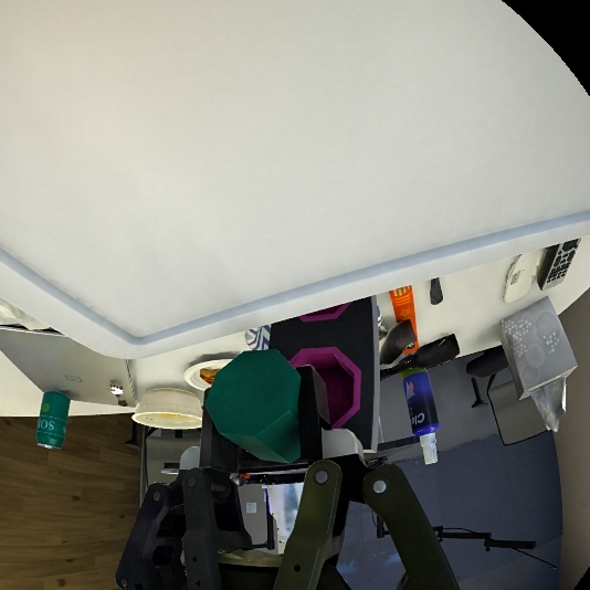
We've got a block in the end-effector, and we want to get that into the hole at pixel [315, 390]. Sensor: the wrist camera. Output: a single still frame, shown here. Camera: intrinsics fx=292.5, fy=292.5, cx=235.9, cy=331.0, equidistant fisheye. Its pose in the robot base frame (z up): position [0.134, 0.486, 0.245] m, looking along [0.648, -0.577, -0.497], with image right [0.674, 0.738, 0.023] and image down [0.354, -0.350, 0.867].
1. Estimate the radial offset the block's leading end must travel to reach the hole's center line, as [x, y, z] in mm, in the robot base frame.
[3.1, 14.9, -18.0]

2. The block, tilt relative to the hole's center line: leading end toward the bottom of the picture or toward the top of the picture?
down

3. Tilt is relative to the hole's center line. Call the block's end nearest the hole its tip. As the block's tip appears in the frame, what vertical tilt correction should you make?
Tip tilted up

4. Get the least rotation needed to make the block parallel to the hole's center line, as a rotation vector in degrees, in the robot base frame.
[2, 12, 2]

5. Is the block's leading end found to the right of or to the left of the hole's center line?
left

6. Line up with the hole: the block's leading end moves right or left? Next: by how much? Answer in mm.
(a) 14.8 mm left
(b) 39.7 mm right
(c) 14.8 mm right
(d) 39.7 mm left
c

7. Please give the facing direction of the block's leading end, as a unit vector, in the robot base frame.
[0.95, -0.24, 0.21]

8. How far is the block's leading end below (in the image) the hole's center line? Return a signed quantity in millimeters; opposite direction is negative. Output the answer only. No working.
18.4

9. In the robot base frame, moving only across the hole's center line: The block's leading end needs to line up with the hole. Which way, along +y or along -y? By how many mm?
14.9 mm +y

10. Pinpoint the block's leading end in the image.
(284, 425)

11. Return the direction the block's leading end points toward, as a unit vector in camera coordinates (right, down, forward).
[0.47, 0.60, 0.65]

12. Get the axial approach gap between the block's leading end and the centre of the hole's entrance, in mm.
10.3

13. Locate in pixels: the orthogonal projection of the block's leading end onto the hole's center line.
(309, 385)

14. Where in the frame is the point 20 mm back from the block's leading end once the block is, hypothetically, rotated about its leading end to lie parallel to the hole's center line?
(266, 419)

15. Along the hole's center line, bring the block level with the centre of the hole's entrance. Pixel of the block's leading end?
(291, 428)
